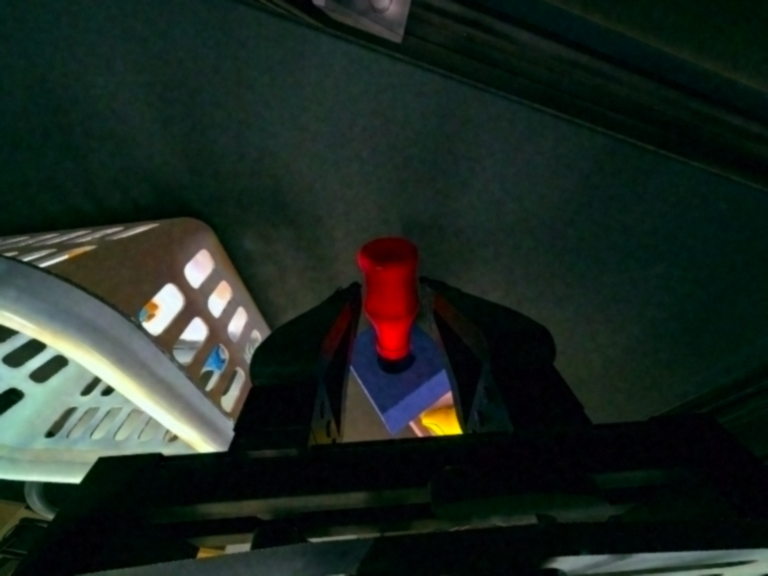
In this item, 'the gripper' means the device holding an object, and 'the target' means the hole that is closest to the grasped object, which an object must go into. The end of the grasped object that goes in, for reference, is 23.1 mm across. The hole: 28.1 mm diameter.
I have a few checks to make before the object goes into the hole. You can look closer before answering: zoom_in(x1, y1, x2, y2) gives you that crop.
zoom_in(300, 220, 500, 420)
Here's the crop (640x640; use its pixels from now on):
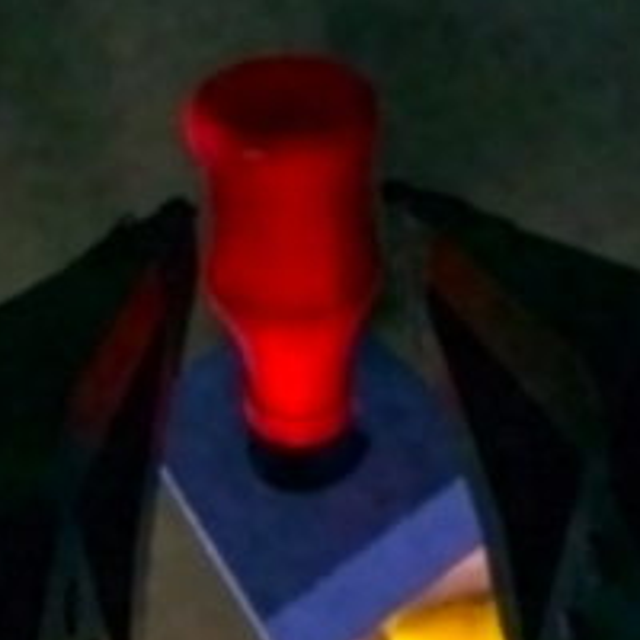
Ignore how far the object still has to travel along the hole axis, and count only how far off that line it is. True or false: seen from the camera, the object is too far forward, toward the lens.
False
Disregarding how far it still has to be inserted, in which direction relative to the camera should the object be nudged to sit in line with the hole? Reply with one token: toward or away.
toward
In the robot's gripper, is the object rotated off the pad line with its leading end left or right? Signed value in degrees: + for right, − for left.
1
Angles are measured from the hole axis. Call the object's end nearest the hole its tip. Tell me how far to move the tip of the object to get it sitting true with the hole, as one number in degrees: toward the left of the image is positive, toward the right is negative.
-11°
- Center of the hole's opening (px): (308, 437)
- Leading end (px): (299, 405)
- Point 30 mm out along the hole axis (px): (273, 343)
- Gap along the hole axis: 8.9 mm
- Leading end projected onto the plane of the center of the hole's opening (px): (309, 431)
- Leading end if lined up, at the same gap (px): (298, 411)
